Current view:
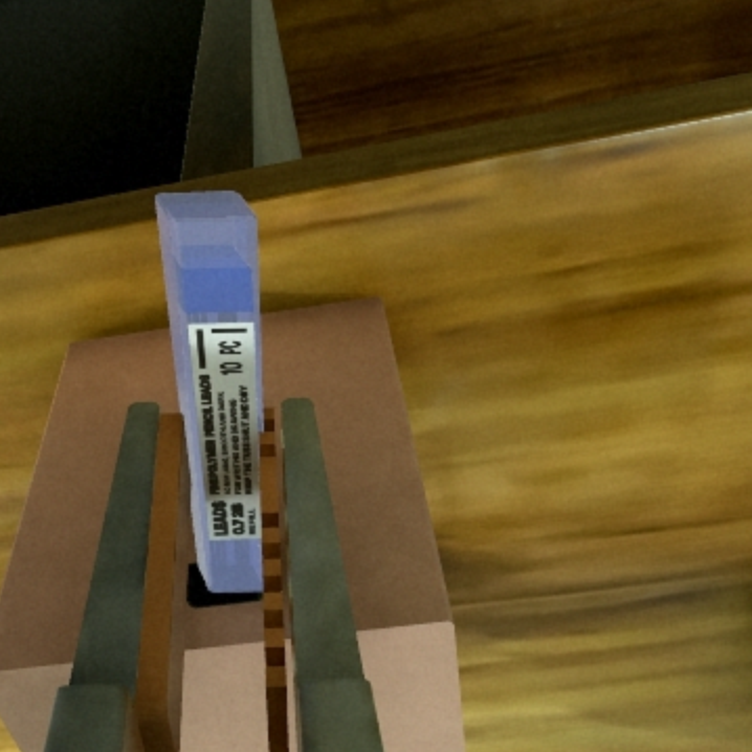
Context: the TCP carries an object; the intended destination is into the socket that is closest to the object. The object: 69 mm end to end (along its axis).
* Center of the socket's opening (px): [219, 582]
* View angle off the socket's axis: 40°
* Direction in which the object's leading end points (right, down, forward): [0.03, 0.76, 0.65]
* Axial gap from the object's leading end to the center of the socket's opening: 4.2 mm
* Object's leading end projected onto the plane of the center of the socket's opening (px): [237, 595]
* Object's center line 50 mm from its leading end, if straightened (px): [153, 312]
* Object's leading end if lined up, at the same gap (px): [214, 564]

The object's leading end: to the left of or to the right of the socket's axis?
Right

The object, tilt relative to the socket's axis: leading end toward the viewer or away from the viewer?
Away

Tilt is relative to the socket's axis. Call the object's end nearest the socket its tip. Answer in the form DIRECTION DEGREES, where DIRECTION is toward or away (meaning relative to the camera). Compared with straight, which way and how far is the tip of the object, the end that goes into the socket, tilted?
away 8

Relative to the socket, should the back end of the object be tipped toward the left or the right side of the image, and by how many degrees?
Toward the left side, 7 degrees

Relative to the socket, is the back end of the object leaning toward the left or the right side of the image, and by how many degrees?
Toward the right side, 7 degrees

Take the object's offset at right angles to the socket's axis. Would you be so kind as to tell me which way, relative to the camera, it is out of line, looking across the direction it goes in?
Toward the camera

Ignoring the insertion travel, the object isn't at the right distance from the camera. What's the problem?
It's too close to the camera.
